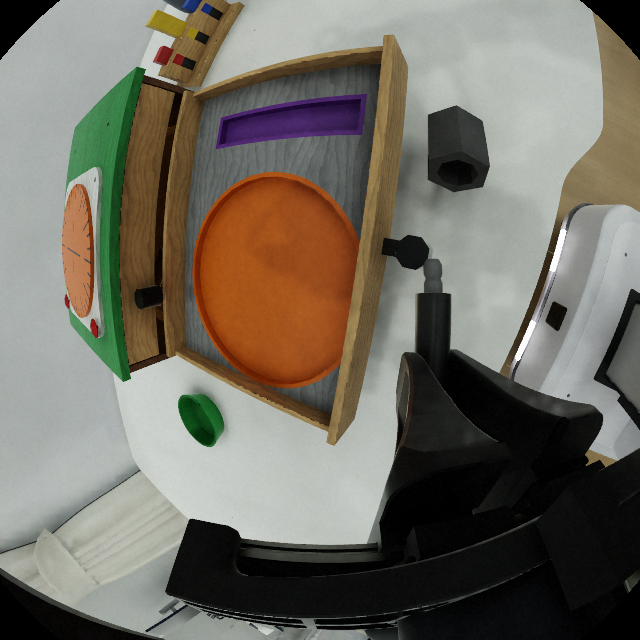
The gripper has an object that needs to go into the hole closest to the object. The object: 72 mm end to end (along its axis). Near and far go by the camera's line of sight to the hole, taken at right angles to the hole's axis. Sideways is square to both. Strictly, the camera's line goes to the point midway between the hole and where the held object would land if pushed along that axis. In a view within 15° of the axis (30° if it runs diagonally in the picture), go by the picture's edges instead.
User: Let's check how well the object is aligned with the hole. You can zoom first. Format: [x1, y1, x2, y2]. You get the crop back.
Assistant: [280, 60, 630, 410]
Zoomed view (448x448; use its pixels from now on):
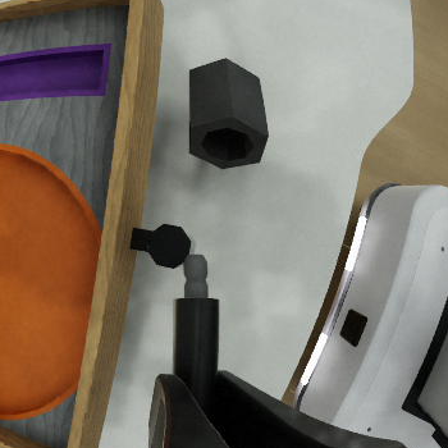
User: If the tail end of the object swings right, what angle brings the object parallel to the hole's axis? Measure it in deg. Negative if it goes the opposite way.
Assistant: -6
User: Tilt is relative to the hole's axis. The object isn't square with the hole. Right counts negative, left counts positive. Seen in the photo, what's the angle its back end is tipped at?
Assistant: -6°
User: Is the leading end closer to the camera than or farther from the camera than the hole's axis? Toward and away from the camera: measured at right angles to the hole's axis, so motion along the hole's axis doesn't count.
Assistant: farther
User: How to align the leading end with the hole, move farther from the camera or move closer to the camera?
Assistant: closer
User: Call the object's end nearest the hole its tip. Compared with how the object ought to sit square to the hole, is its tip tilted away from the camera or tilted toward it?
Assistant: Toward it
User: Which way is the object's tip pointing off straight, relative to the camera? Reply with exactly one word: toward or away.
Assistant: toward
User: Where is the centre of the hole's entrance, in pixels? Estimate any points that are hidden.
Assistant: x=227, y=145
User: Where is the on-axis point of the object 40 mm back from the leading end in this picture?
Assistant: x=194, y=379
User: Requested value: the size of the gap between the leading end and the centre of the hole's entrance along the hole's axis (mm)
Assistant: 43 mm
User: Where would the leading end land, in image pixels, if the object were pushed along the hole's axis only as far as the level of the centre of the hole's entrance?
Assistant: x=199, y=150
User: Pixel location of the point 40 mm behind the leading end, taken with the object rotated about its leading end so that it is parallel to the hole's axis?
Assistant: x=180, y=380
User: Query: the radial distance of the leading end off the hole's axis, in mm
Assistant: 11 mm
